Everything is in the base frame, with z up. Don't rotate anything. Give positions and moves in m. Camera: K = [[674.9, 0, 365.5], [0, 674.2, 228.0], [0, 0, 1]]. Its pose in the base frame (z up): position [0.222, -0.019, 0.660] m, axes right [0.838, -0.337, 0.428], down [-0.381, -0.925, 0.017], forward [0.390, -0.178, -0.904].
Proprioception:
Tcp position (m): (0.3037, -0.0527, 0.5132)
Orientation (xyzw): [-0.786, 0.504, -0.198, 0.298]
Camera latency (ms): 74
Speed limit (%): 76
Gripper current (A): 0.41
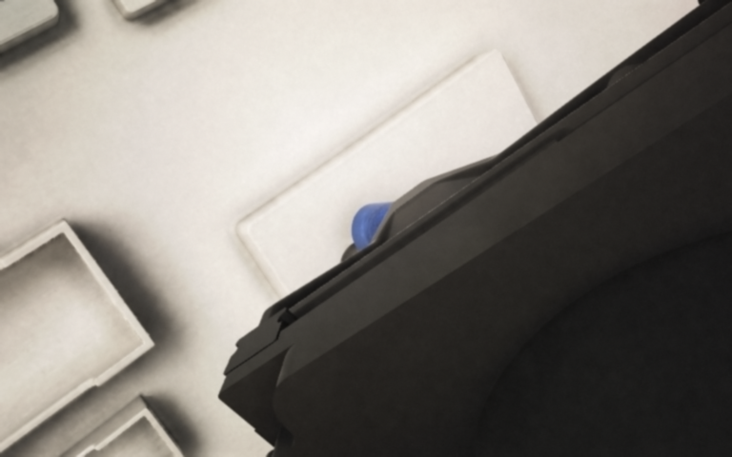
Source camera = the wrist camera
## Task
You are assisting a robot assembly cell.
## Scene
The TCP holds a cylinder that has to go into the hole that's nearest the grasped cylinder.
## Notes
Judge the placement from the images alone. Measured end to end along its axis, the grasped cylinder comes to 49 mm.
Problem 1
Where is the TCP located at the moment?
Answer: (0.3037, -0.0527, 0.5132)
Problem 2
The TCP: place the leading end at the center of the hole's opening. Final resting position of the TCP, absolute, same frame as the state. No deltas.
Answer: (0.3010, -0.0638, 0.5036)
